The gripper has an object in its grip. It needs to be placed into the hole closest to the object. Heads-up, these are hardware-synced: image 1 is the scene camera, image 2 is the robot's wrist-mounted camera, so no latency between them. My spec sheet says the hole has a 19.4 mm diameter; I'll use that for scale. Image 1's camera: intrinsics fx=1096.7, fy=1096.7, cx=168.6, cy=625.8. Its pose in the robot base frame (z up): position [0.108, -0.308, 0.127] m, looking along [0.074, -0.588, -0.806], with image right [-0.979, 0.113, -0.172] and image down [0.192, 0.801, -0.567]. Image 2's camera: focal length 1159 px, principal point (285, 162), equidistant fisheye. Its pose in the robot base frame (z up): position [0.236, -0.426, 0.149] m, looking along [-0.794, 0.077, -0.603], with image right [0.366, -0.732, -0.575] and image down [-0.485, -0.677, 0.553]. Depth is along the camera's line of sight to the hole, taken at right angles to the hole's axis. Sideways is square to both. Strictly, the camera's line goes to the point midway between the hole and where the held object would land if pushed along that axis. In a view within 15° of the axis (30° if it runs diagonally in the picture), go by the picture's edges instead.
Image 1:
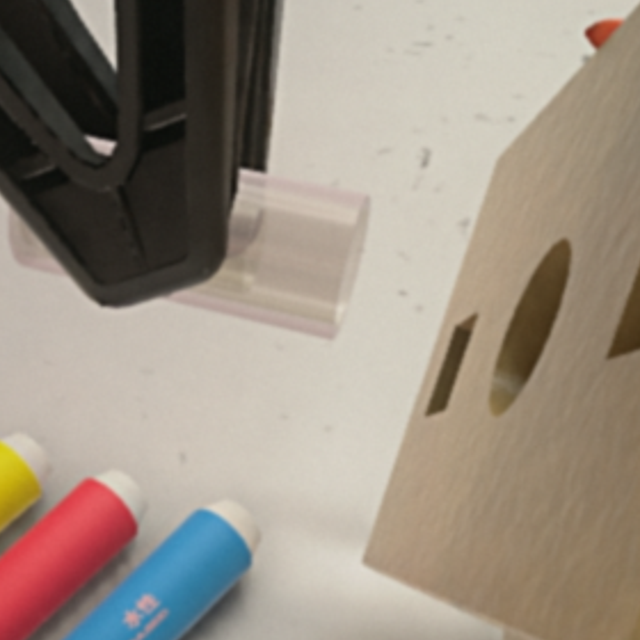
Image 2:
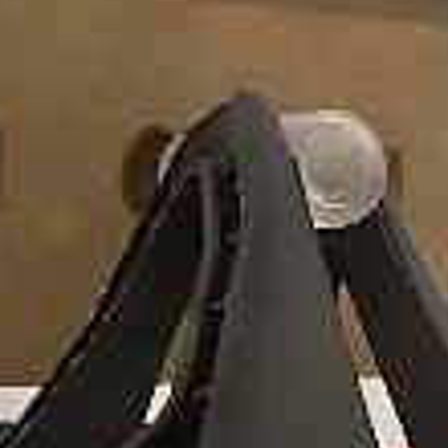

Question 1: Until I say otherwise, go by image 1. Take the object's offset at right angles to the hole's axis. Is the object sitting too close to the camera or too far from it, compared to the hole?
Too close
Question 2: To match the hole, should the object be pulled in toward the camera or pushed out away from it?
Pushed out
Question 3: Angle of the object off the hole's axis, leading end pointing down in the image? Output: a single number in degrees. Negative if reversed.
-5
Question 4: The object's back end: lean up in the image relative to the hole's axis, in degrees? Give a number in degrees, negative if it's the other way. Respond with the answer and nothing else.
-5
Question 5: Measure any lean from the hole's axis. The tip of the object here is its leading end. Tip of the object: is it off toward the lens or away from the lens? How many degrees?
Toward the lens, 10°
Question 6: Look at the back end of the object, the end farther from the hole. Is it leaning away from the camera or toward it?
Away
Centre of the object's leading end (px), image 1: (351, 269)
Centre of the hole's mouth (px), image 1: (527, 329)
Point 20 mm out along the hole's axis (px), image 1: (351, 273)
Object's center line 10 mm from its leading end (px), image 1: (261, 249)
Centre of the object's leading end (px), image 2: (202, 178)
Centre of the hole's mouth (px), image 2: (175, 177)
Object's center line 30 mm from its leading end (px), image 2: (312, 170)
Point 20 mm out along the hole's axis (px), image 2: (212, 178)
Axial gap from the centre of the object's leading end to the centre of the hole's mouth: 20.2 mm
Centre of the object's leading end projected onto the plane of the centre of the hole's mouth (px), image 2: (166, 177)
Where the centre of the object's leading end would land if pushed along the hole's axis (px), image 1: (532, 327)
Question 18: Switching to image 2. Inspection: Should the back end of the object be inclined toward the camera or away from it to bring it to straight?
The back end should be inclined 11° toward the camera.
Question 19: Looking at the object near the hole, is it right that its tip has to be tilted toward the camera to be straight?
No
